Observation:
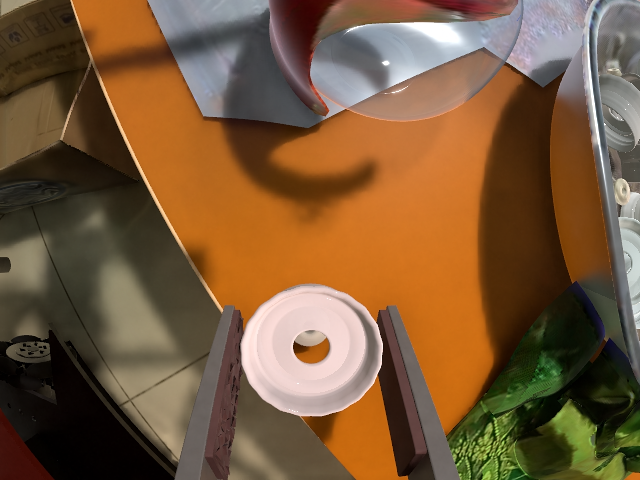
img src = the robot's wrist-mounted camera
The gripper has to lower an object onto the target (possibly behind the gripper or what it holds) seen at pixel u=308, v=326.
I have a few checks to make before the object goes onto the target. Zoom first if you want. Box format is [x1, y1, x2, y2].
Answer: [240, 270, 380, 410]
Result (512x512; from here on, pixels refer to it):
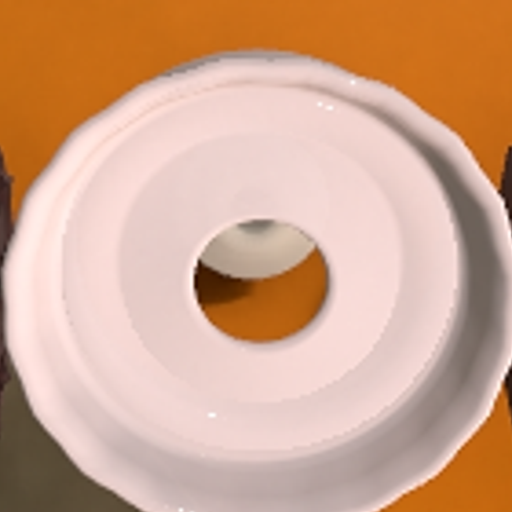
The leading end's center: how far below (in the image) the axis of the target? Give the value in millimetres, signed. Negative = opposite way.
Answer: 3.2
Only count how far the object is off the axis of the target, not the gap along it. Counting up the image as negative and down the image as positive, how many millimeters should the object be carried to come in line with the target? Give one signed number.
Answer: -3.2 mm
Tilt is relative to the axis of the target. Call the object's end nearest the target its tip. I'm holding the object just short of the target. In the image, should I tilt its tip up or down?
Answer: Down
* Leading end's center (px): (256,238)
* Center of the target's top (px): (251,207)
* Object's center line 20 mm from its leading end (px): (262,305)
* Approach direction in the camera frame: [-0.05, 0.03, 1.00]
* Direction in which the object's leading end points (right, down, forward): [-0.05, -0.02, 1.00]
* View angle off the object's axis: 18 degrees
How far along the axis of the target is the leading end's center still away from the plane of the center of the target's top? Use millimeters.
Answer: Unclear from nearly end-on: probably 0 to 10 mm. A look from the side would settle it.
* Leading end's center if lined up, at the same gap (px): (251,209)
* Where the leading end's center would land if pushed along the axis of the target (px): (256,235)
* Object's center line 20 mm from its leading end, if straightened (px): (261,295)
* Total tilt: 3 degrees
